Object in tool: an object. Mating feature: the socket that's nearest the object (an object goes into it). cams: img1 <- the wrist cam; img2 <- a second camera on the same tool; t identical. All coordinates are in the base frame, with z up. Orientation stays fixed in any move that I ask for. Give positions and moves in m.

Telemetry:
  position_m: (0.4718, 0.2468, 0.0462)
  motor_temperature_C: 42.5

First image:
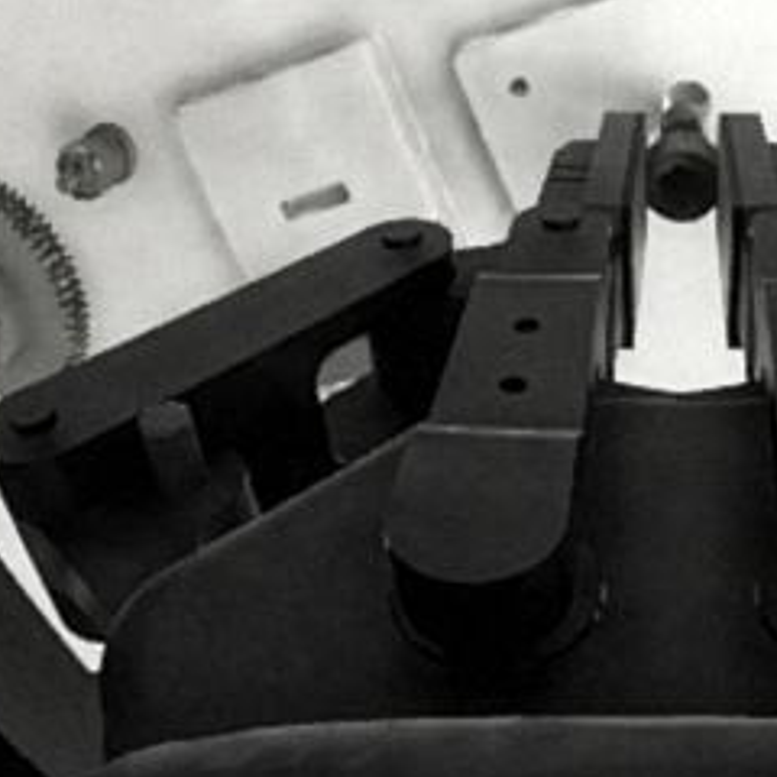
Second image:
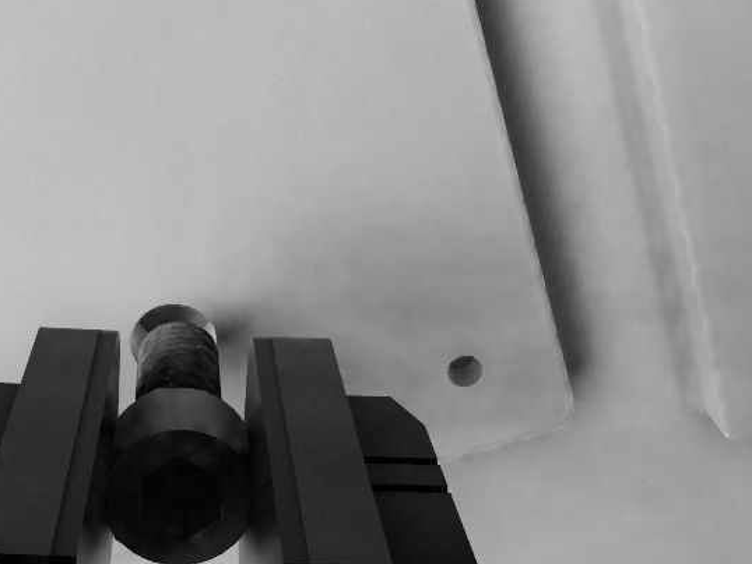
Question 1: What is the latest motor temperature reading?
42.5 C
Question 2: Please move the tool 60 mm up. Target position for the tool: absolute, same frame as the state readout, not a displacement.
(0.4718, 0.2468, 0.1062)
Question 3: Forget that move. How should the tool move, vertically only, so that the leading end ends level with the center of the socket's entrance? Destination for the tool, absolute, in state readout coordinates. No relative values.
(0.4718, 0.2468, 0.0403)
